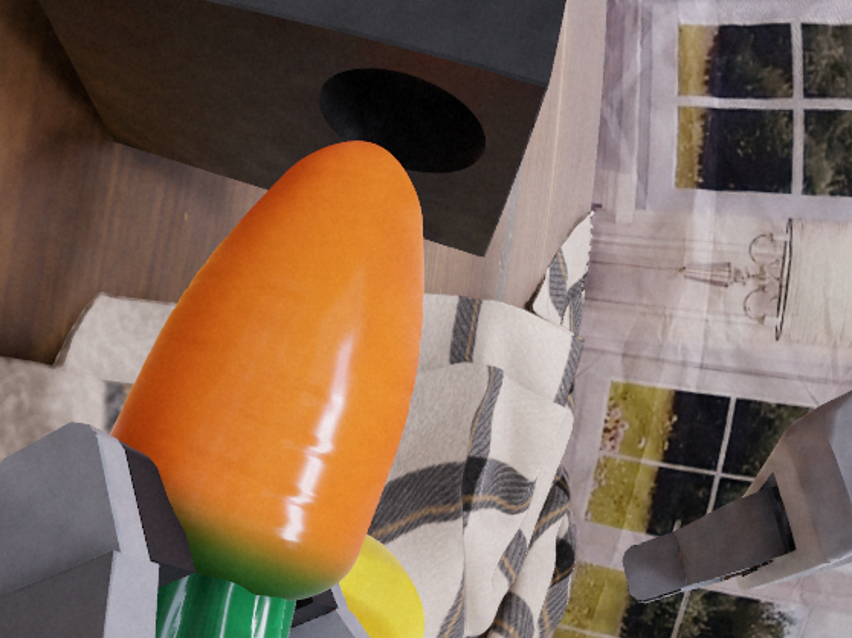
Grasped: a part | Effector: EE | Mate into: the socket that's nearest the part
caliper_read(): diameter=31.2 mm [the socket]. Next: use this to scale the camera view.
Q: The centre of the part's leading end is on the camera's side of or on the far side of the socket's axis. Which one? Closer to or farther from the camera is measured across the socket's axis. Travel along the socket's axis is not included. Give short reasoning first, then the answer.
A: Leading end at x=373, y=149, socket at x=400, y=124
Gap along the axis ≈ 8.4 mm
Pushed straight in, it lands at x=387, y=109
Its miss has a component of 9.3 px towards the camera
Scale that way ≈ 3.02 px/mm
Offset = 9.3 / 3.02 = 3.1 mm
=> Camera's side
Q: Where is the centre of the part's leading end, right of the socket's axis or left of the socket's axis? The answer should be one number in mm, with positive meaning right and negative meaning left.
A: -3.0
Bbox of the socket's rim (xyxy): [318, 68, 485, 173]
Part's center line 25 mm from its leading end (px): x=322, y=280
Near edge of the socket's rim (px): x=419, y=76
